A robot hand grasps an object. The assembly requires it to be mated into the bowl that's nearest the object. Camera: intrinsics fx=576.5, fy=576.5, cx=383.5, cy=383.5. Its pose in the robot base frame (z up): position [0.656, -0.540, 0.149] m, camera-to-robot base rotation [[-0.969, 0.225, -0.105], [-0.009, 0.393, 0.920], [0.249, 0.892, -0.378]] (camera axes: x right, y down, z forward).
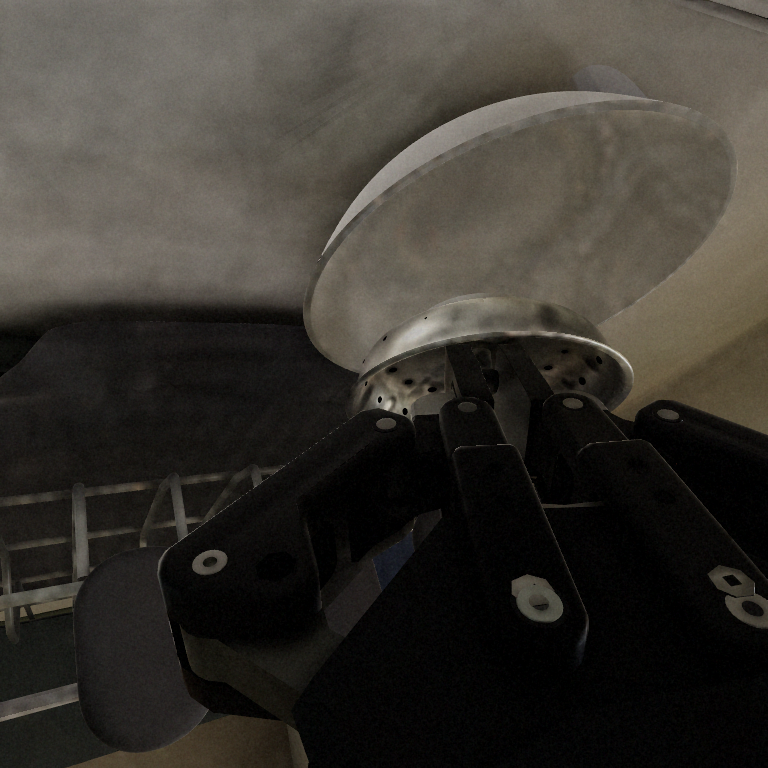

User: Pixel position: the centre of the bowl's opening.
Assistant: (511, 281)
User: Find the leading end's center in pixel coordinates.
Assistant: (474, 329)
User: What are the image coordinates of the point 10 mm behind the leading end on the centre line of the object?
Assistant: (478, 358)
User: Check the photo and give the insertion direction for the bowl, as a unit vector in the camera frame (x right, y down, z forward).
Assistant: [-0.25, -0.89, 0.38]
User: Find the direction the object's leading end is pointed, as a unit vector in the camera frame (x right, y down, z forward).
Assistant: [-0.04, -0.90, 0.44]
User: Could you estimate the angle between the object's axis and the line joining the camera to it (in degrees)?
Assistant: 59°
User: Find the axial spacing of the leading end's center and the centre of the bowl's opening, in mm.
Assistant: 16 mm
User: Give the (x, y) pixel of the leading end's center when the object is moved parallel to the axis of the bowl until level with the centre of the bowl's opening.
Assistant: (458, 285)
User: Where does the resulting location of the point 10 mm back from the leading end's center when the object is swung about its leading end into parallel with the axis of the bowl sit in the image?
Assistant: (484, 357)
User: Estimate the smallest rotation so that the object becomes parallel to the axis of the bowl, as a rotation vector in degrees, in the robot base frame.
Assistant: [-3, -12, 0]
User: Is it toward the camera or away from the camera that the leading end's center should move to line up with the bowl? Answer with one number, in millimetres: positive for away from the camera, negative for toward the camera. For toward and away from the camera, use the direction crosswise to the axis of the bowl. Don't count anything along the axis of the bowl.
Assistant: 11
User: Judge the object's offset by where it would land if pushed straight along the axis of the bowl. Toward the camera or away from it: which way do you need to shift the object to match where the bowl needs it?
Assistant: Away
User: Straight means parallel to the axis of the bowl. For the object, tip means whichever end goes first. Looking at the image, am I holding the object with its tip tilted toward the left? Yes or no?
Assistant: No
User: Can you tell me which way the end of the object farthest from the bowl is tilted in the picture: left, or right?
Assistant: Left
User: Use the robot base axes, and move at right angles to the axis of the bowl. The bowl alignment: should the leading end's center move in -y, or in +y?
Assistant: +y
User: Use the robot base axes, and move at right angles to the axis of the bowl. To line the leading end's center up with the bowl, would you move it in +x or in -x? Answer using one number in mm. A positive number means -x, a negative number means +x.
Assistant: 18
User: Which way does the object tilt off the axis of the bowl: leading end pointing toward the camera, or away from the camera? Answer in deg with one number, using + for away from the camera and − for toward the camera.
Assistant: 7
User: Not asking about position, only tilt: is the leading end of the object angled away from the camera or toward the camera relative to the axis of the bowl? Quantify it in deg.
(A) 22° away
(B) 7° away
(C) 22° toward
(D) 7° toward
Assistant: B
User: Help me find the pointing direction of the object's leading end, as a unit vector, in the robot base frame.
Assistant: [-0.21, 0.05, -0.98]
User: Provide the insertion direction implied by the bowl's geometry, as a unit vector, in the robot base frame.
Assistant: [0.00, 0.00, -1.00]
